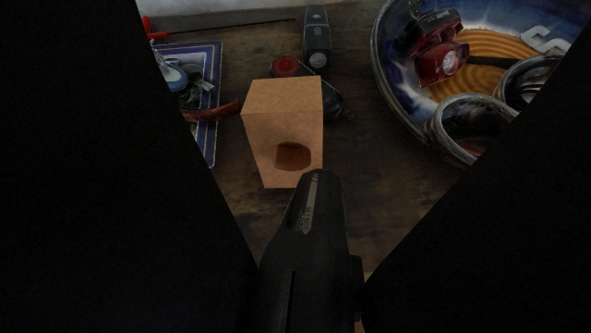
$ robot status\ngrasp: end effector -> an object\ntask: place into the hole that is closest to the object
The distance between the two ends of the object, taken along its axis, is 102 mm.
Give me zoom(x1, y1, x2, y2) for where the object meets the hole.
zoom(140, 3, 470, 333)
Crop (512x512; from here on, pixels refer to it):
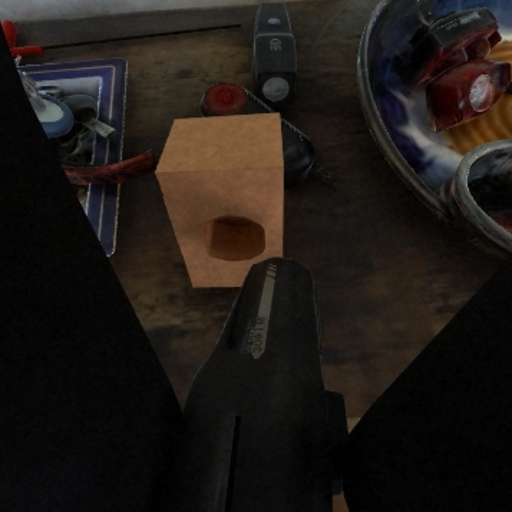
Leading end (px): (279, 283)
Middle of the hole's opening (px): (232, 240)
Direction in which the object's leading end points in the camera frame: [0.16, -0.46, 0.87]
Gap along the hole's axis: 25 mm
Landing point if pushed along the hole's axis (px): (277, 241)
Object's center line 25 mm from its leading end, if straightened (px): (281, 338)
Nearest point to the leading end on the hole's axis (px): (228, 282)
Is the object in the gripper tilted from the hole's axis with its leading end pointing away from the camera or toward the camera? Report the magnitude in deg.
21 degrees away
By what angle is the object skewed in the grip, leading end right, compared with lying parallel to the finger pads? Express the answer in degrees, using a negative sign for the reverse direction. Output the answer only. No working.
4
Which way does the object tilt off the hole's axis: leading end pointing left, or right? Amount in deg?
7 degrees right
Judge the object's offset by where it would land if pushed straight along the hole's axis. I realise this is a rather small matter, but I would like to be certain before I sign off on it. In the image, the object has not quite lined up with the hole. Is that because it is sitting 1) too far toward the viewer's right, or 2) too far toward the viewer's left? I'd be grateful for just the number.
1
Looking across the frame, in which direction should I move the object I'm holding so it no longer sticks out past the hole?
To the left.
